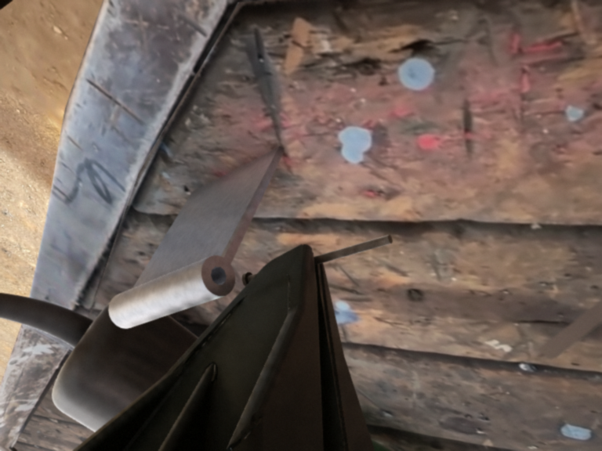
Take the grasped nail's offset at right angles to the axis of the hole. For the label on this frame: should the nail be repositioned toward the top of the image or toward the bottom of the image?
Top
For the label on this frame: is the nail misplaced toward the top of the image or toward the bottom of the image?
Bottom
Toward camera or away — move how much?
5 mm toward the camera.
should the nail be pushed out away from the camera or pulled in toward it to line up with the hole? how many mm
pulled in toward the camera, 5 mm
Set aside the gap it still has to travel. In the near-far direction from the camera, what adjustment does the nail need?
Move it nearer the camera.
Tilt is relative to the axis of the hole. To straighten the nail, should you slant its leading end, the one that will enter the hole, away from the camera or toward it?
away
